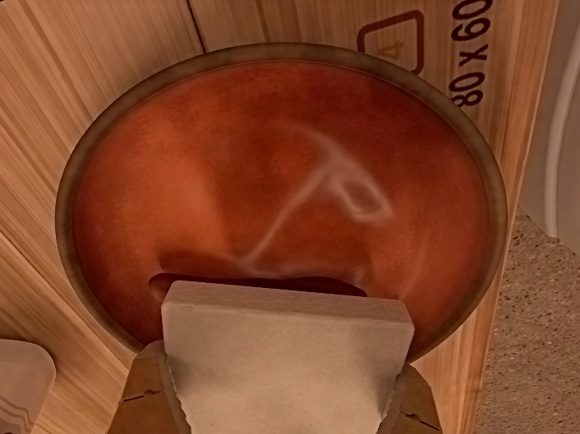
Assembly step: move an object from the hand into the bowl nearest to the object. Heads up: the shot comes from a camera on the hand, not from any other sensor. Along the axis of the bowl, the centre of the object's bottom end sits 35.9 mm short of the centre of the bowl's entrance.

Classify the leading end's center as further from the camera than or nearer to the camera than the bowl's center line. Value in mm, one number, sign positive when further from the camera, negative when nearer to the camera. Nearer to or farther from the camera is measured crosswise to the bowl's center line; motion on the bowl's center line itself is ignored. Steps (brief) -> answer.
Leading end at (281, 361), bowl at (277, 286)
Gap along the axis ≈ 35.9 mm
Pushed straight in, it lands at (282, 304)
Its miss has a component of 17.9 px further from the camera
Scale that way ≈ 1.42 px/mm
Offset = 17.9 / 1.42 = 12.6 mm
Answer: 12.6
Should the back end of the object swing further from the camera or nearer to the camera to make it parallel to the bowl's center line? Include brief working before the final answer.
If it were straight, the object would be seen about 54° from end-on
It's seen about 41° from end-on
Its back end leans 54 - 41 = 13° nearer to the camera, so its leading end points further from the camera
Answer: further
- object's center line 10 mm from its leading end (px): (281, 376)
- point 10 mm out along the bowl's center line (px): (276, 301)
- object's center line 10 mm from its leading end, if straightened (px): (281, 379)
